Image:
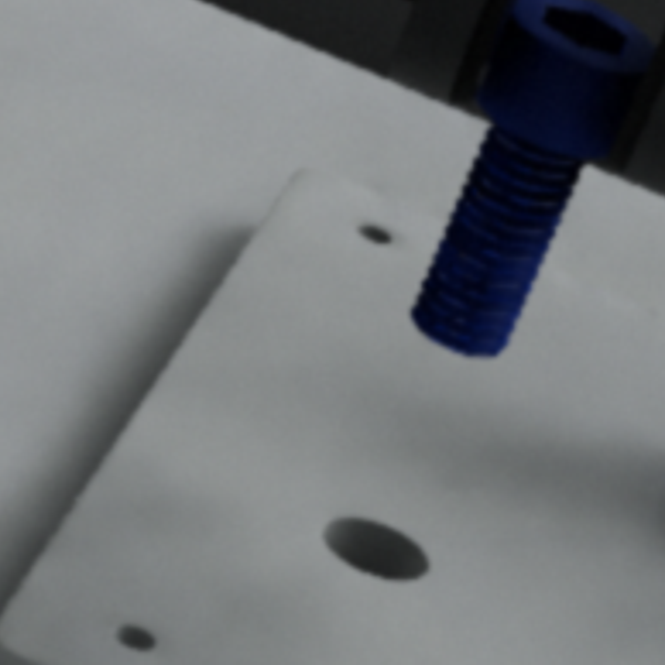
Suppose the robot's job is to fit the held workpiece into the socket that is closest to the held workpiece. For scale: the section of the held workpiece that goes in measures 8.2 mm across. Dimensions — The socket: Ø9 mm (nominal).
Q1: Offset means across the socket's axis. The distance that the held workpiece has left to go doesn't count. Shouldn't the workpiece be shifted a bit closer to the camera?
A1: Yes
